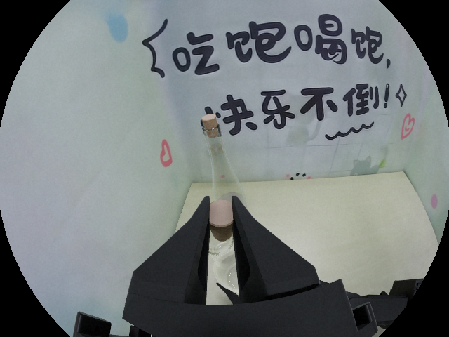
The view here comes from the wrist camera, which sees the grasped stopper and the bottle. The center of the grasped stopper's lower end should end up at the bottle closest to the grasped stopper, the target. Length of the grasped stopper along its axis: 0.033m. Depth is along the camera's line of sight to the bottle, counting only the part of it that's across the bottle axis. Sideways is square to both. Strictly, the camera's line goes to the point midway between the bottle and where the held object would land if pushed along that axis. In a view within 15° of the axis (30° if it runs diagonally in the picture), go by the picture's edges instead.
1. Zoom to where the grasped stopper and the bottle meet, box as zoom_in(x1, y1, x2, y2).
zoom_in(170, 180, 270, 280)
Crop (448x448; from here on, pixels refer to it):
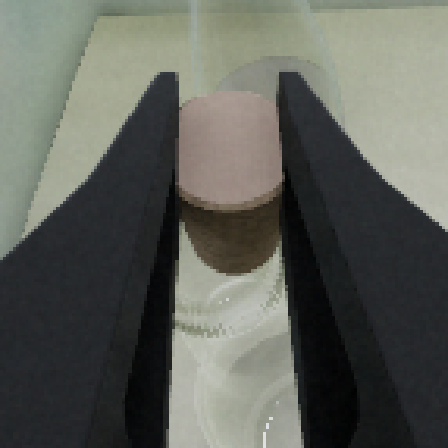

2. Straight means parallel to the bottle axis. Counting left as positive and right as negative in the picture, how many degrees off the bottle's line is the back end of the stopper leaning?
-8.7°

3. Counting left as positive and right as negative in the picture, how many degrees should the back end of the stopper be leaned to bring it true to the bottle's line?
8.7°

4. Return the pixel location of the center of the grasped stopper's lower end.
(235, 237)

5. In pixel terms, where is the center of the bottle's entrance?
(201, 246)

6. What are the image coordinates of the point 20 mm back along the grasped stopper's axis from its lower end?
(231, 187)

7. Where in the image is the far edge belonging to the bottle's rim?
(180, 204)

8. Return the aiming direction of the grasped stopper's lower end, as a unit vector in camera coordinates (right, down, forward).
[0.02, 0.76, 0.65]

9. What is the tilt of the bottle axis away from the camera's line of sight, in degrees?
27.4°

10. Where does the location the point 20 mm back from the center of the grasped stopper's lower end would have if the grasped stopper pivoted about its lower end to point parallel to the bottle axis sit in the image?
(212, 189)

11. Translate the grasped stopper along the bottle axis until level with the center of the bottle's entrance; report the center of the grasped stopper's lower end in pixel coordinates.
(237, 242)

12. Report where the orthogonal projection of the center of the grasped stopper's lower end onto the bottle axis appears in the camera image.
(198, 241)
